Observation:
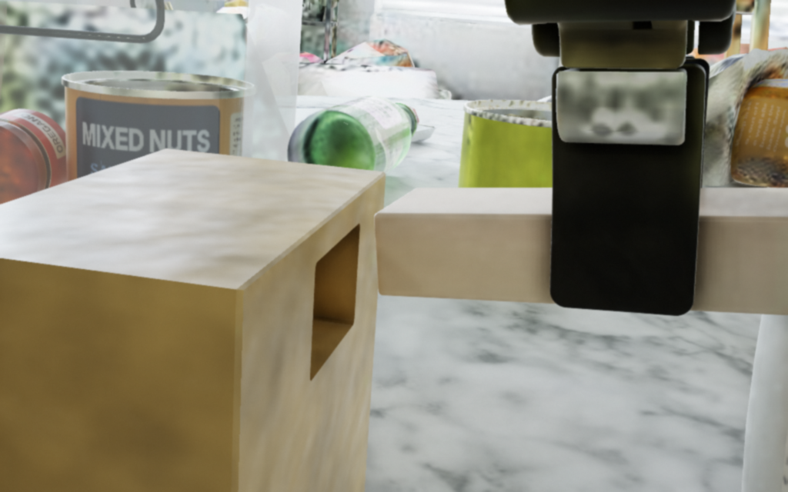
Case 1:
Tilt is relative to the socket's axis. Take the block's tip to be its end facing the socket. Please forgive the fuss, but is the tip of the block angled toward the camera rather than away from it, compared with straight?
No

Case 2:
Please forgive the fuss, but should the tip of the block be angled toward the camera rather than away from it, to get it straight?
Yes

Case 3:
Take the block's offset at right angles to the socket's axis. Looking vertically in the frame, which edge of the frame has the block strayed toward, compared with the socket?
The top edge

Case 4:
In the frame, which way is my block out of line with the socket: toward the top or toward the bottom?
top

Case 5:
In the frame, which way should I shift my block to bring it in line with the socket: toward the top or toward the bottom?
bottom

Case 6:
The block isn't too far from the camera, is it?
Yes, it is.

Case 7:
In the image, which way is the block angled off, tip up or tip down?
Tip down
